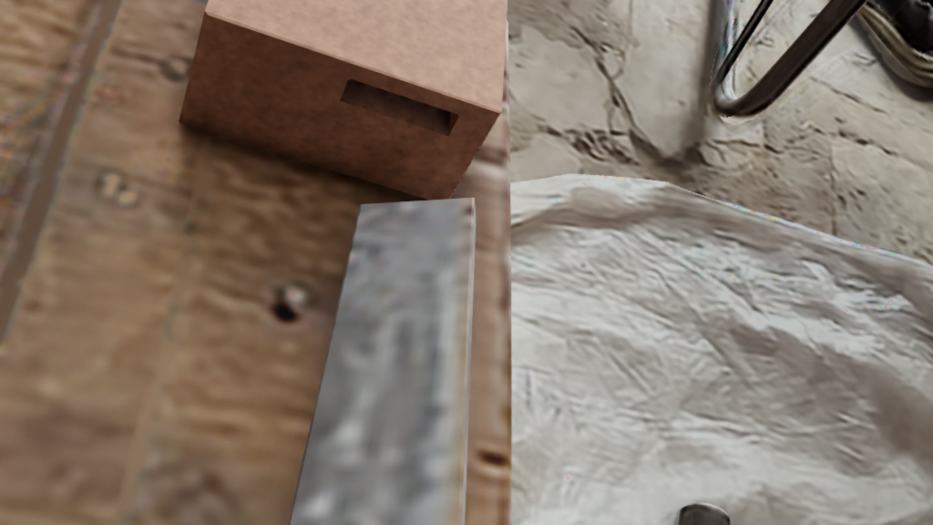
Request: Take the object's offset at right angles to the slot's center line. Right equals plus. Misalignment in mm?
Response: 6.1 mm
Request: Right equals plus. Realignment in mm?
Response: -6.1 mm
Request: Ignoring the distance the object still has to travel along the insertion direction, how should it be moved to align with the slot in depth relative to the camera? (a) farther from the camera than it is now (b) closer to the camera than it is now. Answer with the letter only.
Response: b
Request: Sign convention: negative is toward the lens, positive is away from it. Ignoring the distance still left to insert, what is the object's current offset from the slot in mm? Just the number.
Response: 4.9
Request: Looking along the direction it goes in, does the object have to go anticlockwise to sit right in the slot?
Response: No
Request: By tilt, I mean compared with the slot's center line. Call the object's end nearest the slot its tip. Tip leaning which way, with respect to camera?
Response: Away from the camera.
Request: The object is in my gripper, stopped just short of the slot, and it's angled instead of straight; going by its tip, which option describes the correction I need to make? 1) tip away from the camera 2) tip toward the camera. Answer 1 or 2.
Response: 2
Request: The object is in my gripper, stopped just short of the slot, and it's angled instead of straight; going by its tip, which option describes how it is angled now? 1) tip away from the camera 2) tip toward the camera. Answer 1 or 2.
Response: 1
